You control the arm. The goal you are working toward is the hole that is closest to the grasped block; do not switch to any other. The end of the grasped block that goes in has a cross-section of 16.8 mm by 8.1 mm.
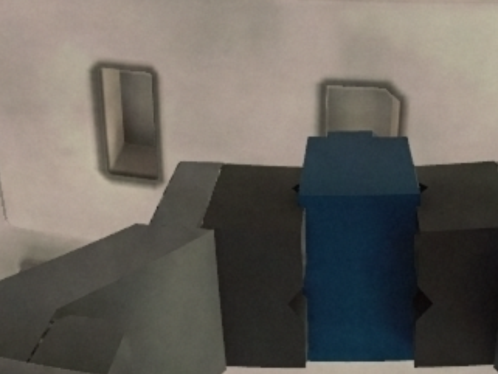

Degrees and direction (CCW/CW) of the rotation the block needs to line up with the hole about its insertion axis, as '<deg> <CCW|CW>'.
3 CW

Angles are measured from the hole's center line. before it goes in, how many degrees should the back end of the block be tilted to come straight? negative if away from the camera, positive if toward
-10°

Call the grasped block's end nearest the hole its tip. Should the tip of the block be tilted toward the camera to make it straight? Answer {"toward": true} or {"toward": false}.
{"toward": true}

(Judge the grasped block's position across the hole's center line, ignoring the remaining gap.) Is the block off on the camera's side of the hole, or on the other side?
the camera's side

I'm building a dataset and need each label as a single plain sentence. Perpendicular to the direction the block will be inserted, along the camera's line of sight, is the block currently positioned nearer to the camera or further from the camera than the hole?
It is positioned nearer to the camera.

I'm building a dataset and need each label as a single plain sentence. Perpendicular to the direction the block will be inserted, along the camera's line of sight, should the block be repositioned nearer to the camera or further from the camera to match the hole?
It should be repositioned further from the camera.

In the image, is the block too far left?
Yes
